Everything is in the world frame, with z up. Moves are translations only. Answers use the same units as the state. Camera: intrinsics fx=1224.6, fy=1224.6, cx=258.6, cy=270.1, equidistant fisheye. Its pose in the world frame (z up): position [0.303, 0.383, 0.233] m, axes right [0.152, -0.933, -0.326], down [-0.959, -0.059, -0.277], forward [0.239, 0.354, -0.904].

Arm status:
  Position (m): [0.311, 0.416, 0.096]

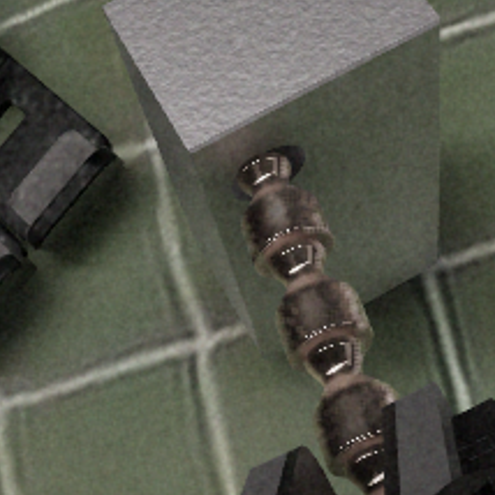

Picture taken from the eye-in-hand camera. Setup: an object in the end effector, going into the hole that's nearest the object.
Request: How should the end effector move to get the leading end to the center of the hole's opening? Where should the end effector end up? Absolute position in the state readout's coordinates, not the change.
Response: [0.312, 0.417, 0.091]
